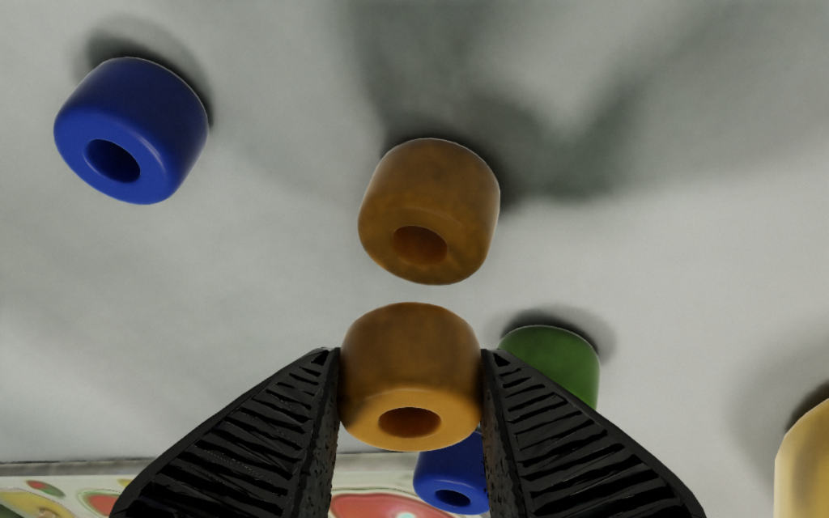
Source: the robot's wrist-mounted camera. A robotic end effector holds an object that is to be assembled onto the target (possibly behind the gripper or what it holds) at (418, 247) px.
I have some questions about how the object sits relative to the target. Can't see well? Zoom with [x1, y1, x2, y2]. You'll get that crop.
[190, 80, 550, 440]
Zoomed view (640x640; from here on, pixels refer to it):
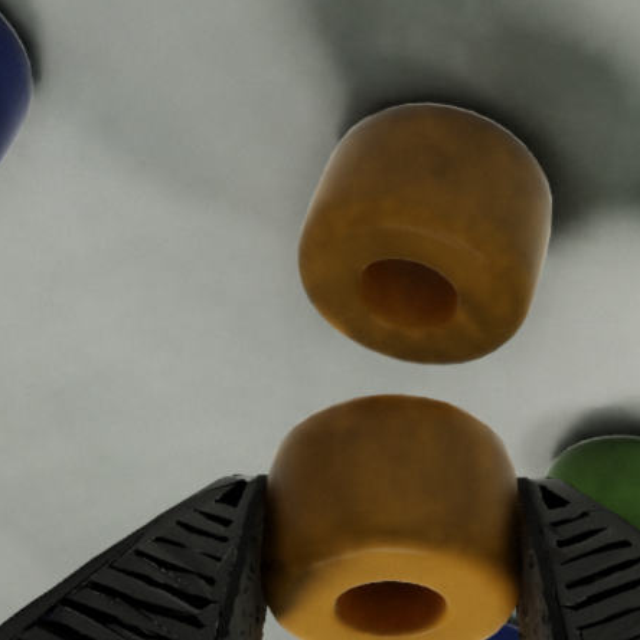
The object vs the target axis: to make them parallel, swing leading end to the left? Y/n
No
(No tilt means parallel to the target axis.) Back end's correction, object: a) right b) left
b
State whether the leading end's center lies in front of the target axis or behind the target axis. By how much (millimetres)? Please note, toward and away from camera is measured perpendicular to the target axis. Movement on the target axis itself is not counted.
11.6 mm behind
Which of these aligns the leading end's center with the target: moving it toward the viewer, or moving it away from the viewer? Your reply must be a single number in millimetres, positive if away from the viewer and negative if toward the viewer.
-11.6
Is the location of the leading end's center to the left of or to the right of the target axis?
Right
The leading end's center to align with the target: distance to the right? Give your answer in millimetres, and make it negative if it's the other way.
-3.8
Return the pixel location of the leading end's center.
(392, 457)
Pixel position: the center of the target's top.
(407, 297)
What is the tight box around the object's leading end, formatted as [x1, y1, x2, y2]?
[275, 387, 509, 519]
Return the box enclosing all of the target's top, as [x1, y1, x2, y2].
[296, 214, 519, 370]
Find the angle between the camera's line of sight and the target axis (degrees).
50
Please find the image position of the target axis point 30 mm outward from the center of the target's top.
(335, 518)
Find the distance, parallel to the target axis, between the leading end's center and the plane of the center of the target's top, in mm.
13.6 mm
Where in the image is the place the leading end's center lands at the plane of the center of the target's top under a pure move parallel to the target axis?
(420, 365)
